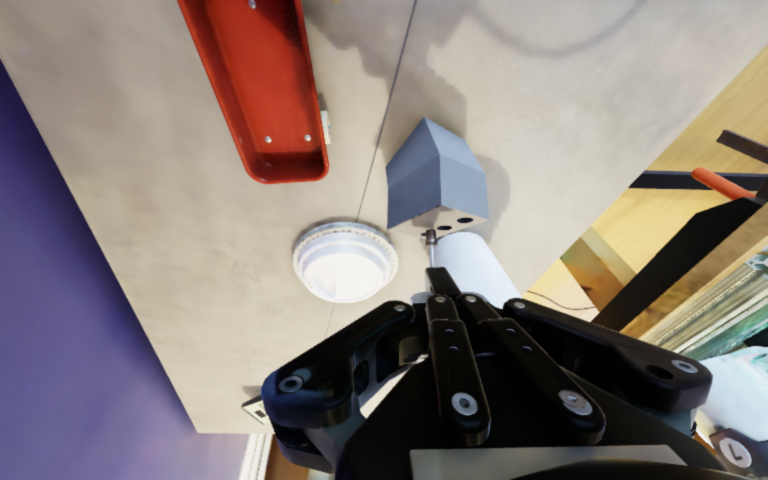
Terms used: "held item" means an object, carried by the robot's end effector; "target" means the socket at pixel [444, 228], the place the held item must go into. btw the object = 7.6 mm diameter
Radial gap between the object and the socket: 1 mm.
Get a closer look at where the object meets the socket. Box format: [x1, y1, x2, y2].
[400, 180, 500, 280]
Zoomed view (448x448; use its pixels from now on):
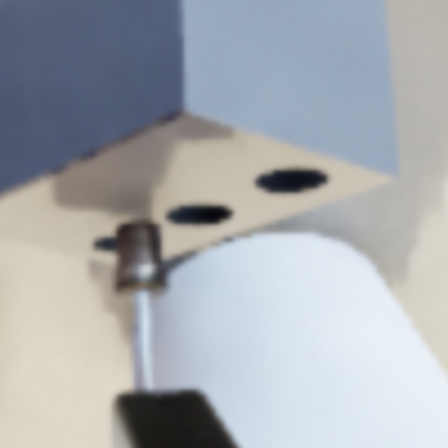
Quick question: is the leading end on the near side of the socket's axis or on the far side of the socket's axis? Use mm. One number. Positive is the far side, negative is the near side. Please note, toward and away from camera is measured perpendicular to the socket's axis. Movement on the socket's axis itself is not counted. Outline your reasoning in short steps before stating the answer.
Leading end at (137, 229), socket at (199, 215)
Gap along the axis ≈ 3.1 mm
Pushed straight in, it lands at (137, 209)
Its miss has a component of 8.3 px to the near side
Scale that way ≈ 2.28 px/mm
Offset = 8.3 / 2.28 = 3.6 mm
Answer: -3.6
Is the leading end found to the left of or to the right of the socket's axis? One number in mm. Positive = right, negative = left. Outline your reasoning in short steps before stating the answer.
Leading end at (137, 229), socket at (199, 215)
Gap along the axis ≈ 3.1 mm
Pushed straight in, it lands at (137, 209)
Its miss has a component of 61.6 px left
Scale that way ≈ 7.13 px/mm
Offset = 61.6 / 7.13 = 8.6 mm
Answer: -8.6
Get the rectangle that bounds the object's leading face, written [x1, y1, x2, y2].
[114, 220, 161, 237]
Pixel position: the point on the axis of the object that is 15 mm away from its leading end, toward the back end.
(143, 330)
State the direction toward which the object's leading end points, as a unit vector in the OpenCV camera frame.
[0.00, -0.94, 0.34]
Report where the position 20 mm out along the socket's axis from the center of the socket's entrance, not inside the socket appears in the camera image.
(204, 351)
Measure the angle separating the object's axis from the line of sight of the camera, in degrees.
68
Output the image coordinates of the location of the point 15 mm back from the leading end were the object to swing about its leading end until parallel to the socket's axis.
(140, 332)
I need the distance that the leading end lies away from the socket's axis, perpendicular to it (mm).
9.4
